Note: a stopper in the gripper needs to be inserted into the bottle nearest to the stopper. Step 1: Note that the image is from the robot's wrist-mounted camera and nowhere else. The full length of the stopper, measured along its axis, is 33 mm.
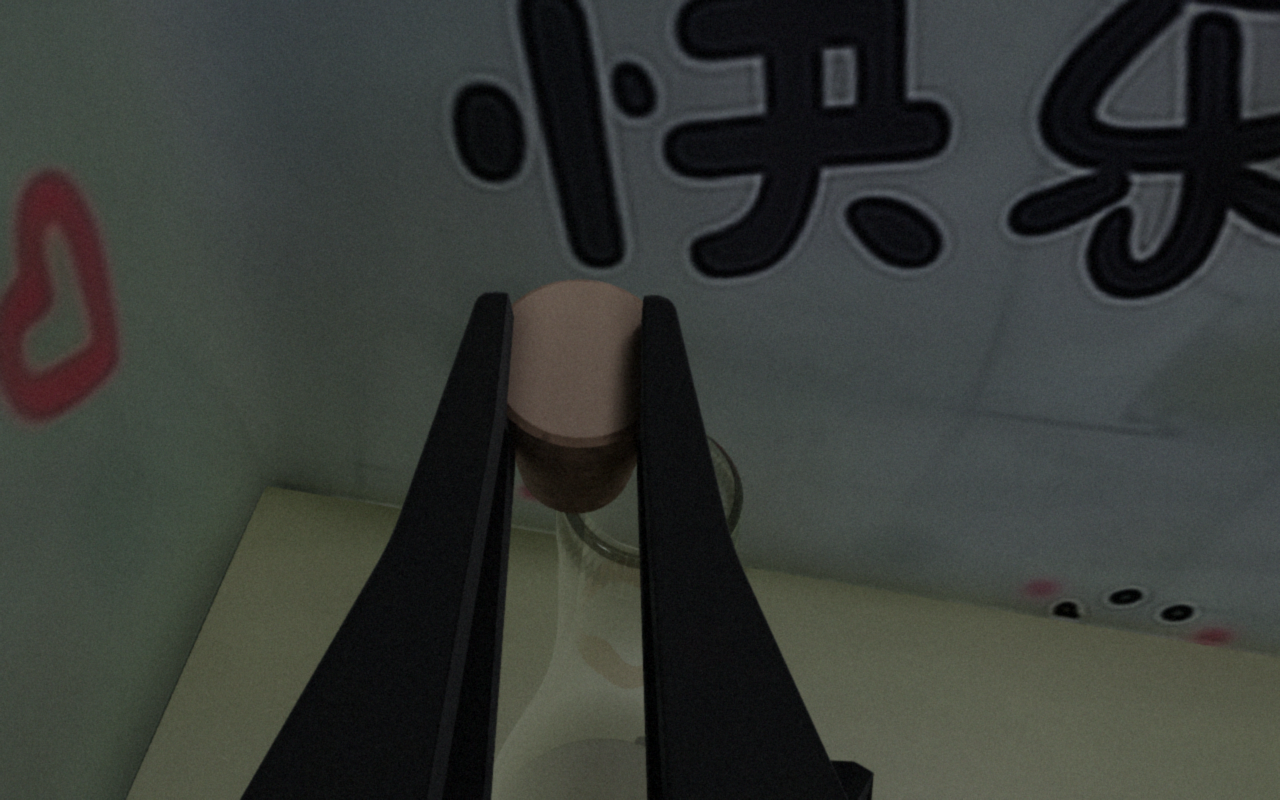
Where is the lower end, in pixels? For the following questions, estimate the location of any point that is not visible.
(575, 461)
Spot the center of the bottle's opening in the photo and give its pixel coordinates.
(653, 484)
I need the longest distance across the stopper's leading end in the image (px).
115
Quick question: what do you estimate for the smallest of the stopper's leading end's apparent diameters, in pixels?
106
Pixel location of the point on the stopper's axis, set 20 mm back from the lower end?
(578, 404)
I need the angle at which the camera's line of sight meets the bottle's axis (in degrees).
32.7
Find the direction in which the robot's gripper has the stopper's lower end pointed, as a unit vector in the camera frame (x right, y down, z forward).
[-0.07, 0.43, 0.90]
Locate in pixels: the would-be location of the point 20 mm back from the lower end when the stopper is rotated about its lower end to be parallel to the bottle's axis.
(577, 377)
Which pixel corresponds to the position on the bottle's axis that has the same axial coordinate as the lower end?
(655, 466)
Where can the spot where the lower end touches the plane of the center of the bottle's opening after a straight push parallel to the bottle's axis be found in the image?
(575, 479)
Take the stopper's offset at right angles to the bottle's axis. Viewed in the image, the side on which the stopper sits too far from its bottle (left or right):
Left
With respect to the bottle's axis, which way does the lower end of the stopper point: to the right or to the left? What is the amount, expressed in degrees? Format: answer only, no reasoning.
1.4° left
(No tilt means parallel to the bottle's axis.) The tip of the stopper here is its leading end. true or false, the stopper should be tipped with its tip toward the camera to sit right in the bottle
true
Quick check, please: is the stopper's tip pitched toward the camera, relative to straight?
No
